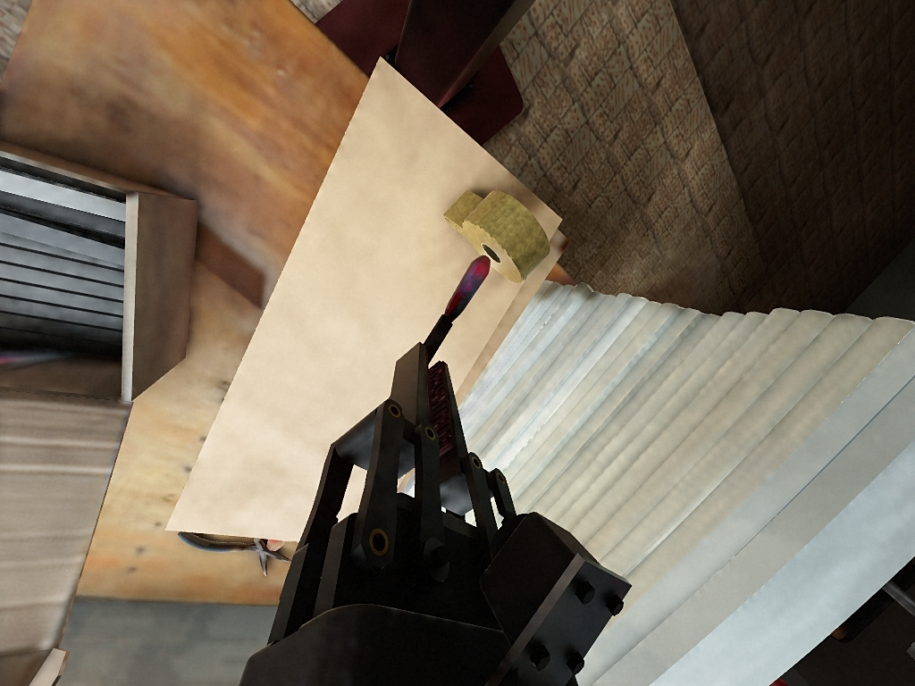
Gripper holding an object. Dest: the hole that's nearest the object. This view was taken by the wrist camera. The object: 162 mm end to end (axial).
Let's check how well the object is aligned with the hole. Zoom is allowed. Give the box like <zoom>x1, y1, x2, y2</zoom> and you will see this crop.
<zoom>430, 220, 530, 320</zoom>
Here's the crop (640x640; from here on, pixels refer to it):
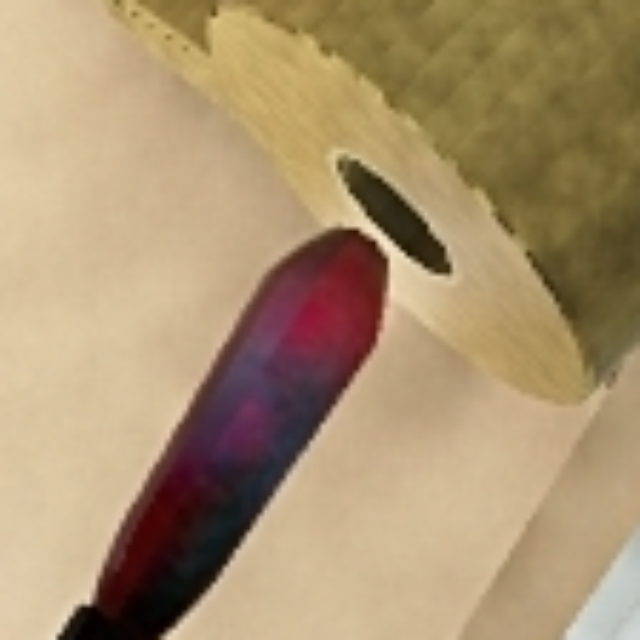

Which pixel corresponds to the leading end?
[354, 255]

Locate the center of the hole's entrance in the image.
[393, 217]

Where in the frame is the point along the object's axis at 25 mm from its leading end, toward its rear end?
[261, 403]

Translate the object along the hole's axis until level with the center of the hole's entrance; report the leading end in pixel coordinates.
[392, 215]

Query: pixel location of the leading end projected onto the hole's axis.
[356, 257]

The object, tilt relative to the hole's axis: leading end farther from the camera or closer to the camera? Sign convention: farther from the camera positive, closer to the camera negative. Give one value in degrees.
24

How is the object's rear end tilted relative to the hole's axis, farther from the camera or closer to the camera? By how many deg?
24° closer

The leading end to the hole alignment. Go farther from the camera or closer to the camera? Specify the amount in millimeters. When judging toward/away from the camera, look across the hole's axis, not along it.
Can't tell exactly from this view: somewhere between 9 mm closer and 4 mm farther. A closer look or another angle would help.

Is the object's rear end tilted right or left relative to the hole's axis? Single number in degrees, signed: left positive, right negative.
-10

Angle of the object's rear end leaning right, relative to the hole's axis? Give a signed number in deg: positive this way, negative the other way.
10
